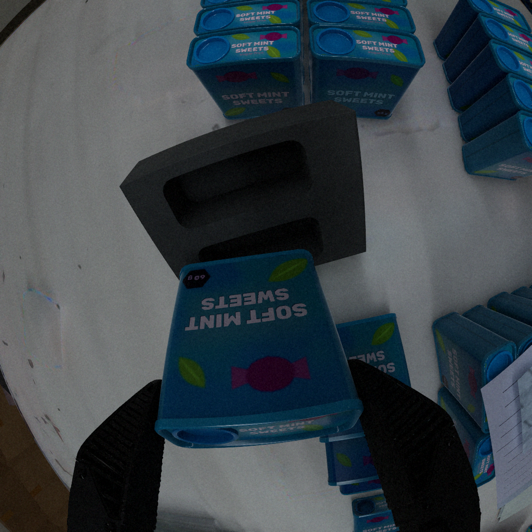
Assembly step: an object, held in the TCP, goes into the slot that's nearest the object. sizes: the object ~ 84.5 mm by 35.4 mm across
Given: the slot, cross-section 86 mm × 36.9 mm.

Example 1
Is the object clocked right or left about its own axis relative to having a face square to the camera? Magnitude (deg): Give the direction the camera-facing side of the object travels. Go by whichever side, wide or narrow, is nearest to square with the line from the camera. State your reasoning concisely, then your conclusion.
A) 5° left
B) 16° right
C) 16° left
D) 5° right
Across its leading end, its midline runs from (184, 286) to (312, 269)
Square to the camera, that would run from (183, 282) to (311, 273)
So it's rolled about 5° left
So: A
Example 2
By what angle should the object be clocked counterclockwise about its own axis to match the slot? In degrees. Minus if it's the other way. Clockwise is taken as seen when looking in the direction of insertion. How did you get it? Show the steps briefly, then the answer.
Across its leading end, its midline runs from (184, 286) to (312, 269)
Matched to the slot, that would run from (188, 294) to (311, 260)
So it's rolled about 10° clockwise
So: 10
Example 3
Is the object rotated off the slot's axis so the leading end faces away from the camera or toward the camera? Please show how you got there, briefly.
Leading end at (247, 278)
50 mm back along its center line: (252, 342)
If it were straight, that would be at (254, 345)
The difference has a component of 3.1 px toward the camera
At about 0.99 px/mm, that's 3.1 / 0.99 = 3.1 mm
Its back end leans asin(3.1 / 50) = 4° that way, so its leading end points away from the camera
So: Away
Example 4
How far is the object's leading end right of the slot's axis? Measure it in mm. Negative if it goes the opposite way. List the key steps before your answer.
Leading end at (247, 278), slot at (262, 252)
Gap along the axis ≈ 20.7 mm
Pushed straight in, it lands at (245, 257)
Its miss has a component of 16.8 px left
Scale that way ≈ 1.44 px/mm
Offset = 16.8 / 1.44 = 11.7 mm
So: -11.7
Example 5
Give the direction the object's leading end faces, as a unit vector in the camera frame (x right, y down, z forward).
[-0.10, -0.63, 0.77]
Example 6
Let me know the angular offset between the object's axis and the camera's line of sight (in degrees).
41
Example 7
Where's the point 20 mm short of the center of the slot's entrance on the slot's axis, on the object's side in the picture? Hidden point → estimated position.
(265, 272)
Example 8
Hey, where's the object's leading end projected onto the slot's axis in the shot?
(265, 273)
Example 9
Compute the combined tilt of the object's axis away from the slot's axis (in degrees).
4
